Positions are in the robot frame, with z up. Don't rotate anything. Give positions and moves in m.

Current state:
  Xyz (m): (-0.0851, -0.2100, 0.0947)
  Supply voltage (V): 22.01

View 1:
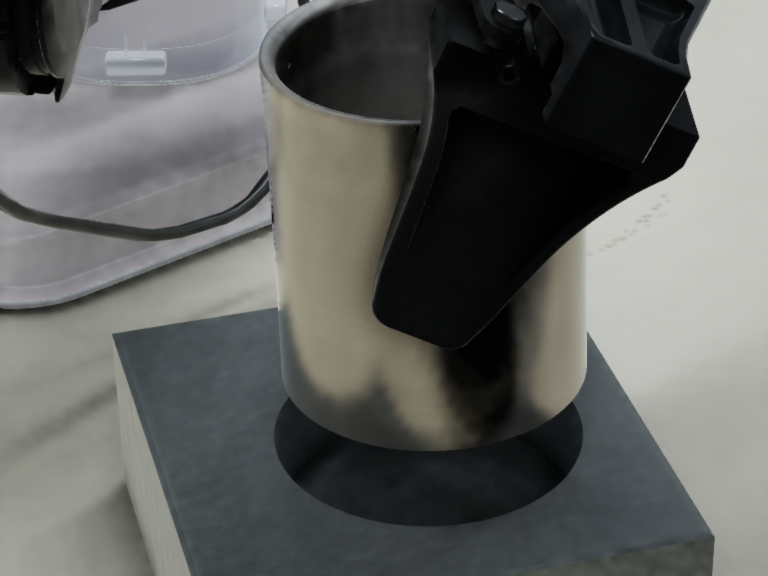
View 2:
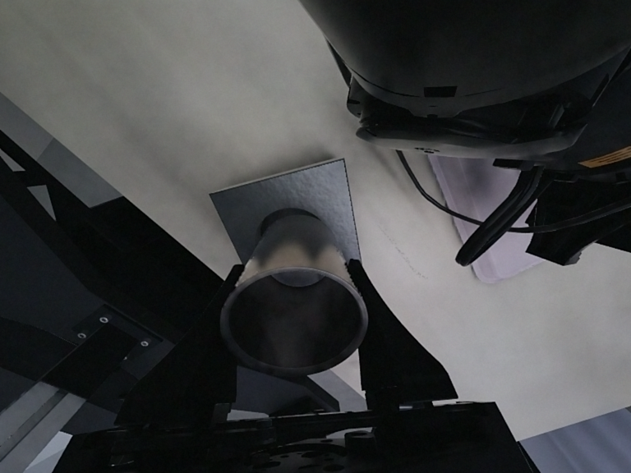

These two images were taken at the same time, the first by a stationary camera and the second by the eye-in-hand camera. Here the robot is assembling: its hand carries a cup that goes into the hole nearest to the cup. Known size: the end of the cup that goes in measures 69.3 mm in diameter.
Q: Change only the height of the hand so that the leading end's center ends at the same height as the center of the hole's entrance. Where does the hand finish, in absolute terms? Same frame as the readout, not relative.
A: (-0.0851, -0.2100, 0.0804)
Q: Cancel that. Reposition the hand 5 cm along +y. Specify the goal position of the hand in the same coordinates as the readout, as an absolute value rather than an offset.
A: (-0.0851, -0.1600, 0.0947)
